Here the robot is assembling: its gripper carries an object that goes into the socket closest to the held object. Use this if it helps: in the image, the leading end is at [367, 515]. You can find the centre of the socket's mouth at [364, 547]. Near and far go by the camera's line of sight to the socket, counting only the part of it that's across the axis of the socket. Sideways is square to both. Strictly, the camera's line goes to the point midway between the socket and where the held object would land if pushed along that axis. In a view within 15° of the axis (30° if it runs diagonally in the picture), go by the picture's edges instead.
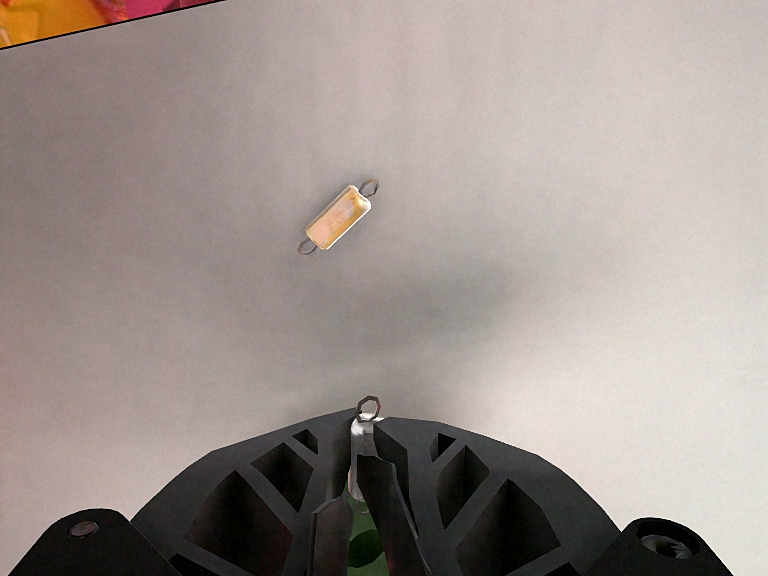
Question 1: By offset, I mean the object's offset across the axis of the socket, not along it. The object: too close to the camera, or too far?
Too far

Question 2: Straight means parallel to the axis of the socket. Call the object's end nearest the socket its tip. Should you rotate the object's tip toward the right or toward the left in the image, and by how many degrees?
Toward the right, 24°

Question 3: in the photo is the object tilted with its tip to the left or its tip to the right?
left
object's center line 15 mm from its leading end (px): [367, 449]
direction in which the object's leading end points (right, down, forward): [-0.01, 0.96, 0.28]
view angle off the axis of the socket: 54°
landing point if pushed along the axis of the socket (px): [375, 530]
